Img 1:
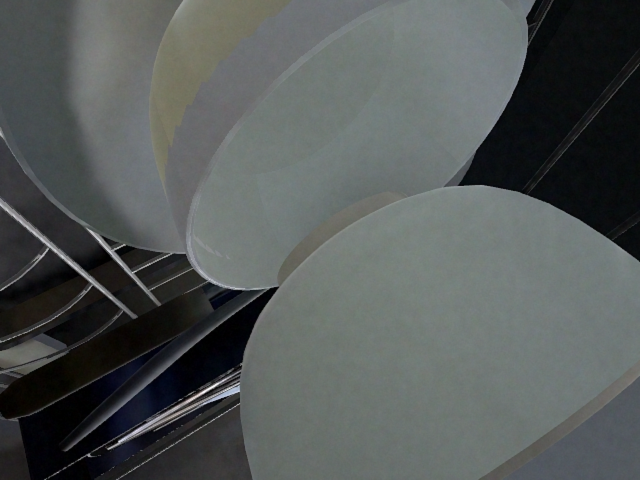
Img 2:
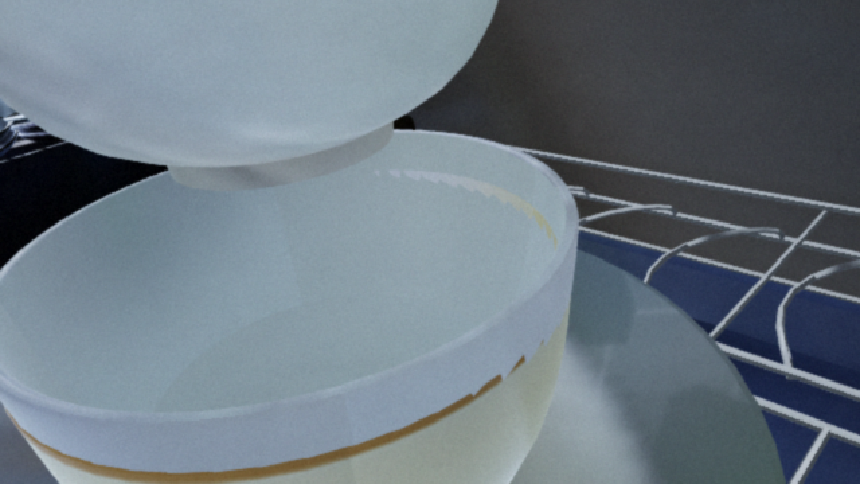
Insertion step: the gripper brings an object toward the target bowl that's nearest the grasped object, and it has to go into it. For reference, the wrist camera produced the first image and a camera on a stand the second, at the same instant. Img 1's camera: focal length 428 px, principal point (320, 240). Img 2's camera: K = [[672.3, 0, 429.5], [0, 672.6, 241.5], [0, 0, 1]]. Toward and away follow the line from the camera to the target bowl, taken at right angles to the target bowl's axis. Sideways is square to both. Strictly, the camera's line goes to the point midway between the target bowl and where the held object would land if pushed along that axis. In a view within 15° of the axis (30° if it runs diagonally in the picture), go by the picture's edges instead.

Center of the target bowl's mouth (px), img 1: (365, 174)
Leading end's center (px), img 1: (344, 244)
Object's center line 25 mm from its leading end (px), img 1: (390, 309)
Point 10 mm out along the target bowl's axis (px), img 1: (385, 198)
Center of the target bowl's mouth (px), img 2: (290, 227)
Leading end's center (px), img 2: (284, 146)
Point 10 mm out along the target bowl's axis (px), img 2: (278, 181)
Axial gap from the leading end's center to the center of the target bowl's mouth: 10 mm
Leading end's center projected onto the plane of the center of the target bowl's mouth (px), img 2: (294, 189)
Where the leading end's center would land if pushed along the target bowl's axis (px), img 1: (327, 219)

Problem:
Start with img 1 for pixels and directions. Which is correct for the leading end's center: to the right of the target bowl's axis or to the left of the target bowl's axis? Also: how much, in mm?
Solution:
18 mm left

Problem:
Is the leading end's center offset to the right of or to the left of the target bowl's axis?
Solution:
Left

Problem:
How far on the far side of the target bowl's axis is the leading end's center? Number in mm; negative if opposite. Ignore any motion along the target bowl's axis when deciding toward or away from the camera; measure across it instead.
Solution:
10

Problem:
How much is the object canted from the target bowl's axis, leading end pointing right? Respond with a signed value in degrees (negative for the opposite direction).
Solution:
0

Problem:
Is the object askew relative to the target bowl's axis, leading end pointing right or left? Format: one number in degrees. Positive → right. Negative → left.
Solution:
0
